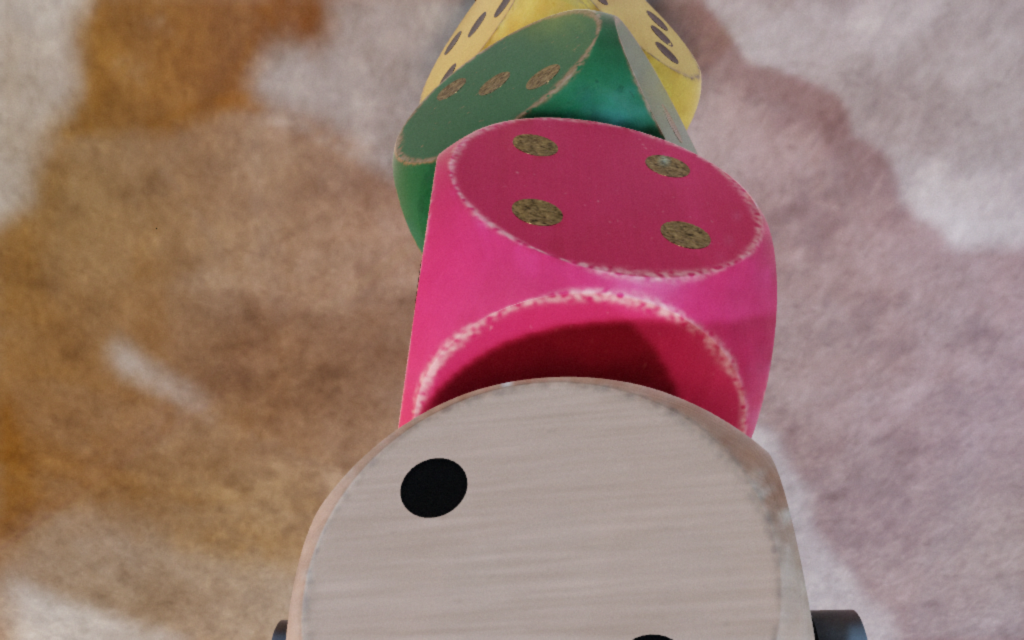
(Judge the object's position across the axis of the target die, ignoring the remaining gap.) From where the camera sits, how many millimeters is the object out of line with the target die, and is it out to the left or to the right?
2.4 mm, to the left
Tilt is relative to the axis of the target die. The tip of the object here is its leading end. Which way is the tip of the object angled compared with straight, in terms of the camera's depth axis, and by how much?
Toward the camera, 13°
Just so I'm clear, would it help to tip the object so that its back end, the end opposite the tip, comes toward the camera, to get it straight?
Yes
